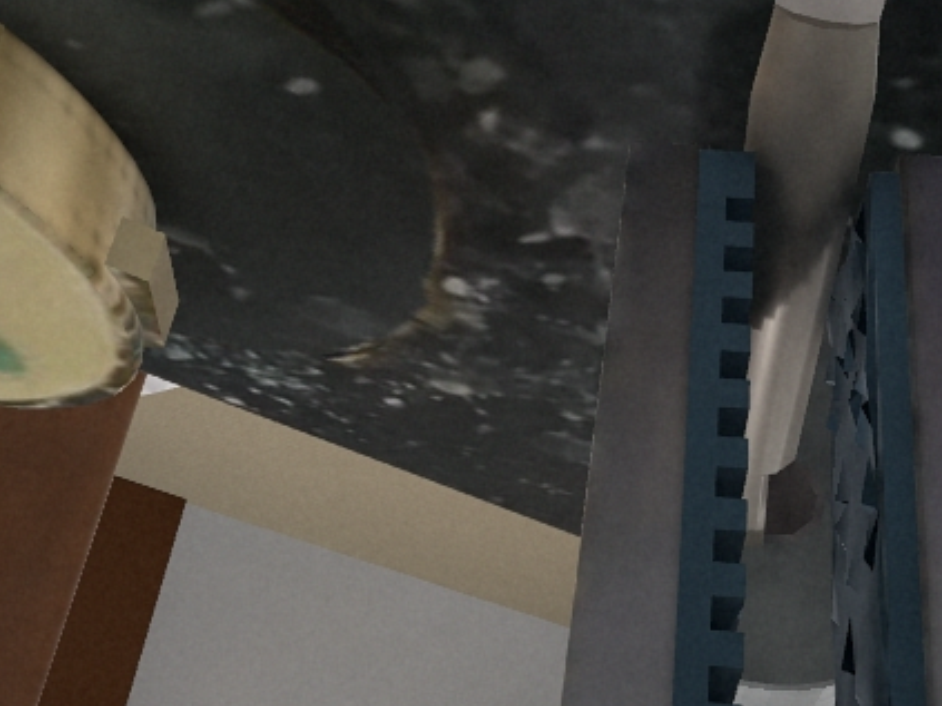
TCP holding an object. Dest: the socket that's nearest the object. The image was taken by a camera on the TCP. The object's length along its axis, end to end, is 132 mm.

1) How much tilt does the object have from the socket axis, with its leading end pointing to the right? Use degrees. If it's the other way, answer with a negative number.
2
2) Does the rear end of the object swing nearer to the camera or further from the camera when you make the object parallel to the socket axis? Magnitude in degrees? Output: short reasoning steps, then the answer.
Leading end at (738, 539)
50 mm back along its center line: (781, 278)
If it were straight, that would be at (792, 317)
The difference has a component of 36.0 px further from the camera
At about 10.1 px/mm, that's 36.0 / 10.1 = 3.6 mm
Its rear end leans asin(3.6 / 50) = 4° that way, so its leading end points nearer to the camera
Final answer: nearer, 4 degrees
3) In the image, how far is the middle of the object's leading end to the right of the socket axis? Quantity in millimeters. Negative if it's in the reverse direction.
-2.6
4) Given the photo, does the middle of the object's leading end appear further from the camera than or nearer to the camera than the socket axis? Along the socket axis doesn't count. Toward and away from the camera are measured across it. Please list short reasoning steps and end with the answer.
Leading end at (738, 539), socket at (773, 497)
Gap along the axis ≈ 3.5 mm
Pushed straight in, it lands at (735, 550)
Its miss has a component of 61.8 px nearer to the camera
Scale that way ≈ 7.96 px/mm
Offset = 61.8 / 7.96 = 7.8 mm
Final answer: nearer
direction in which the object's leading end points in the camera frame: [-0.01, 0.64, 0.76]
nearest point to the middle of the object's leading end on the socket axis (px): (776, 485)
